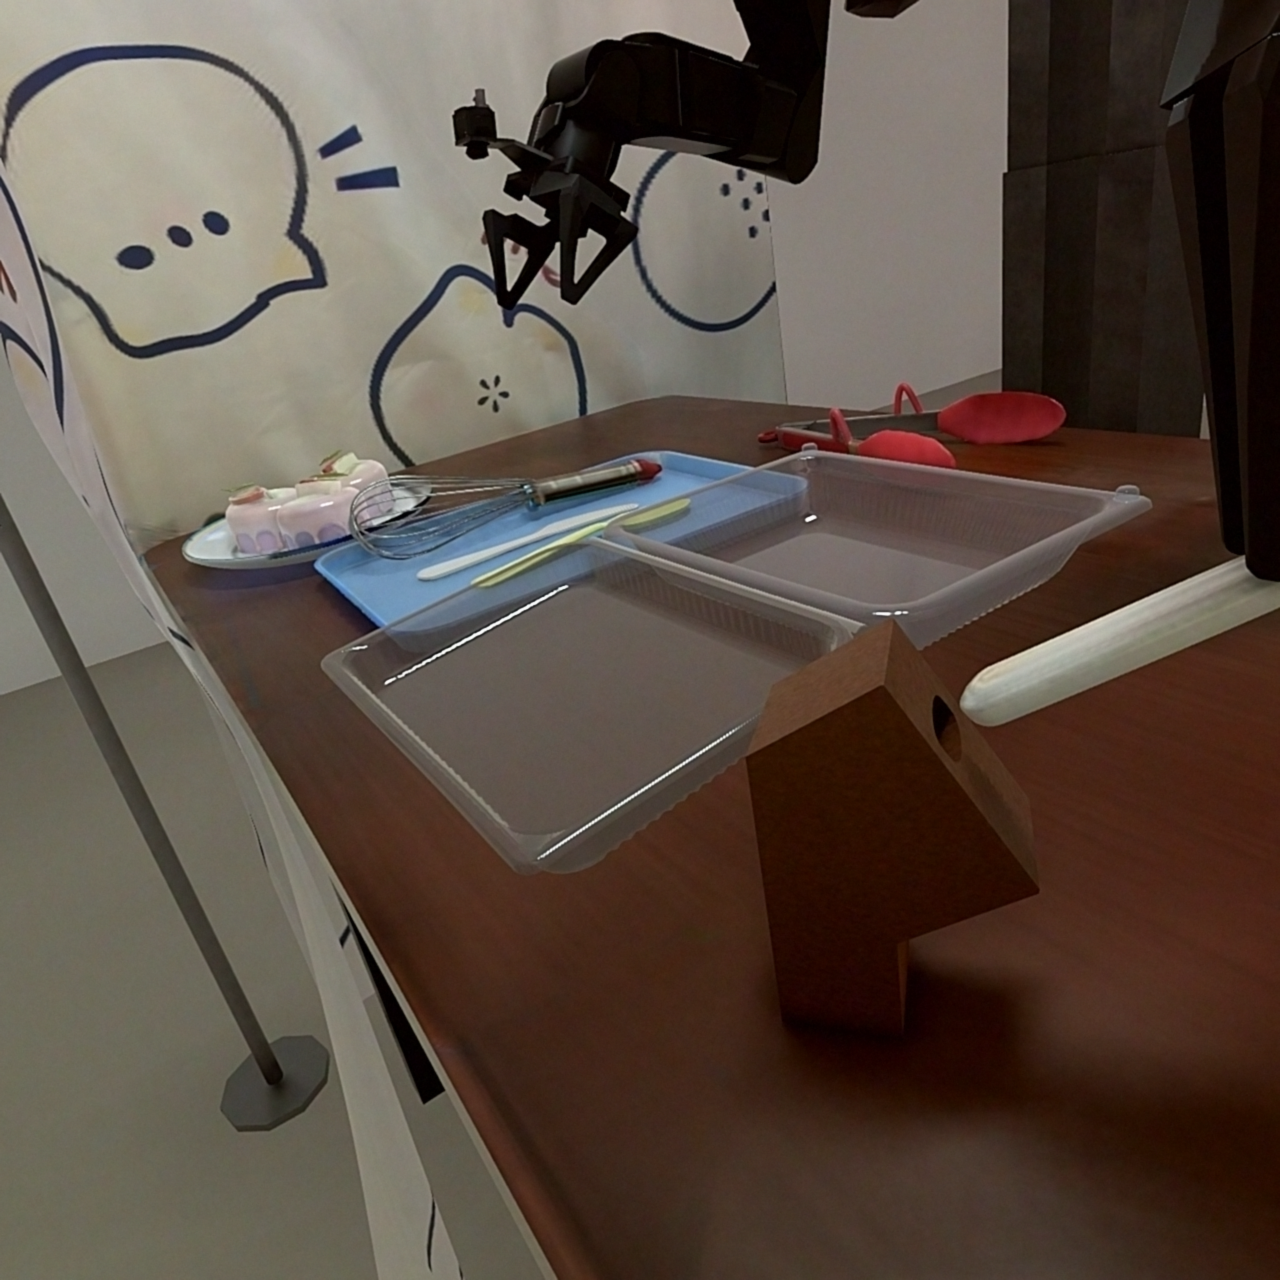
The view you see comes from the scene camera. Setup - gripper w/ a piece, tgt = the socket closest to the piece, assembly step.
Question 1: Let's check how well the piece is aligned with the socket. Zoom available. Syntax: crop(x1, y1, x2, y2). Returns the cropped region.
crop(850, 510, 1240, 900)
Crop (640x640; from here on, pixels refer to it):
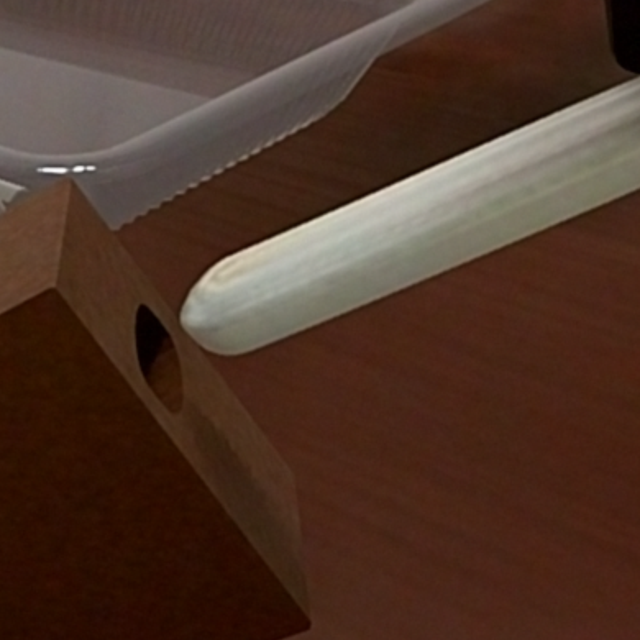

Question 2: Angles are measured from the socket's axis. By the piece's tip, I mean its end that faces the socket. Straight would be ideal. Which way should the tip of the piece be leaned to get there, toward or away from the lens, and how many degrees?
Toward the lens, 6°

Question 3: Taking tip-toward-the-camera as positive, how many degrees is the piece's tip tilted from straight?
-6 degrees

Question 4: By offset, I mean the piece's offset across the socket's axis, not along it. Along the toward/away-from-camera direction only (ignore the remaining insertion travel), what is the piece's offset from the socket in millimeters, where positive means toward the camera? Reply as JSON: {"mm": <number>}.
{"mm": 1.3}

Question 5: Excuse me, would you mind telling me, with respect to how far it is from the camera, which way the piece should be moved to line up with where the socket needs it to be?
Farther from the camera

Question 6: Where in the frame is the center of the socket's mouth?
(159, 358)

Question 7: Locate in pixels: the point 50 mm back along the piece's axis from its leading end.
(587, 152)

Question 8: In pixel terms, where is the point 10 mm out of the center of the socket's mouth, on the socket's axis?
(227, 326)

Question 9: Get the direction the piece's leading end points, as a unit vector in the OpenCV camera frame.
[-0.68, 0.43, 0.59]

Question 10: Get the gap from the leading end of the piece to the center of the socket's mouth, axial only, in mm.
6.0 mm

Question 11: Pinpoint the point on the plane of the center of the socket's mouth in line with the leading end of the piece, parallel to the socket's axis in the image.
(147, 343)
